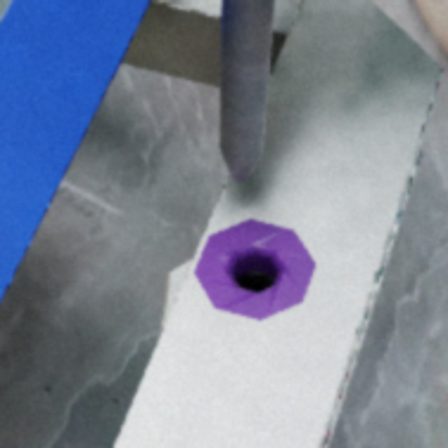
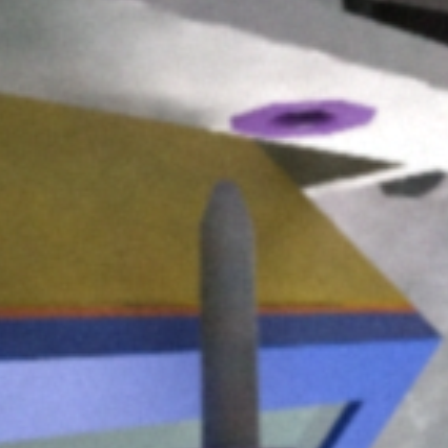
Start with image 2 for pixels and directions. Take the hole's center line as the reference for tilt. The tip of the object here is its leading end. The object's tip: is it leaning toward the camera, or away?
away

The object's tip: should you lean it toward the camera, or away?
toward

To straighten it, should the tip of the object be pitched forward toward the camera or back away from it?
The tip should be pitched forward toward the camera.

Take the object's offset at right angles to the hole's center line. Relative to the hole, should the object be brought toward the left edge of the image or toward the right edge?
It should be brought toward the right edge.

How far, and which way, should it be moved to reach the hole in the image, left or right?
9.4 mm right

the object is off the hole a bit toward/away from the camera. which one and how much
toward, 2.8 mm

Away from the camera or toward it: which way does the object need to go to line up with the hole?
away

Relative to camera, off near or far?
Near
